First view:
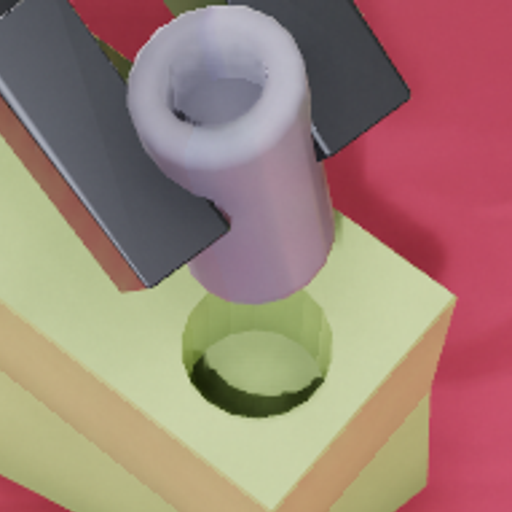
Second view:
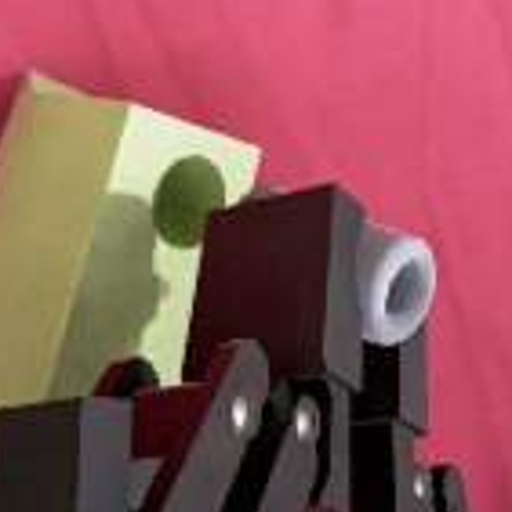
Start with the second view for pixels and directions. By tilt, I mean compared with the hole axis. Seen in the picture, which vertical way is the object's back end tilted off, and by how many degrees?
Down, 7.4°
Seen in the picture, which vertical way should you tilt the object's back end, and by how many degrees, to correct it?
Up, 7.4°
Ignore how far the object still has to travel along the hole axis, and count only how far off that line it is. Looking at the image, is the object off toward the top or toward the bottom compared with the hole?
It's off toward the bottom of the image.
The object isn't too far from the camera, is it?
No, it isn't.
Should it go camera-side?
No.
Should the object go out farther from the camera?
Yes
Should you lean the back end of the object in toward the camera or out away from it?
toward
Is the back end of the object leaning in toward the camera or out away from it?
away
